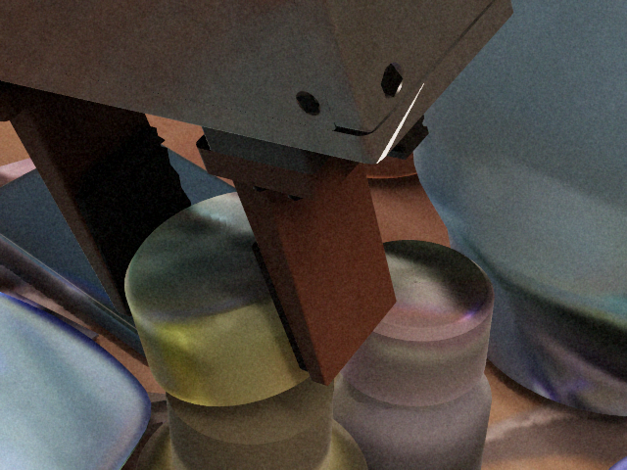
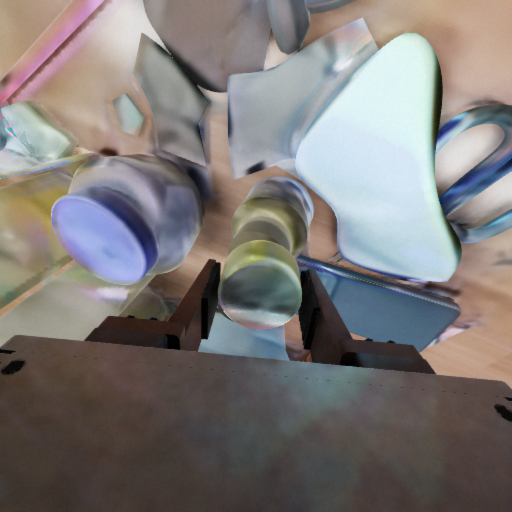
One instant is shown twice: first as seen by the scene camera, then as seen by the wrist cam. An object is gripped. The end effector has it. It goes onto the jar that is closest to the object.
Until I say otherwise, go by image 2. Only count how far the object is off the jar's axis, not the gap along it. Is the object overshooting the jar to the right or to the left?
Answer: right

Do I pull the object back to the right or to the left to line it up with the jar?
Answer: left

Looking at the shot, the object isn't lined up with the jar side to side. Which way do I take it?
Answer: Left

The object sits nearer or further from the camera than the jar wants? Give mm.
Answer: Further, 5.2 mm.

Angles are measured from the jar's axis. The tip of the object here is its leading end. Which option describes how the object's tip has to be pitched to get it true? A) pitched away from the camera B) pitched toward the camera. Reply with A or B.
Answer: B

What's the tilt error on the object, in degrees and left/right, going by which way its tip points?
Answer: 9.9° left

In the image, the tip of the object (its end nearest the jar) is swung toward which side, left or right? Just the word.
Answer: left

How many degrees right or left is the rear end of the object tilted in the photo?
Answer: 9.9° right.
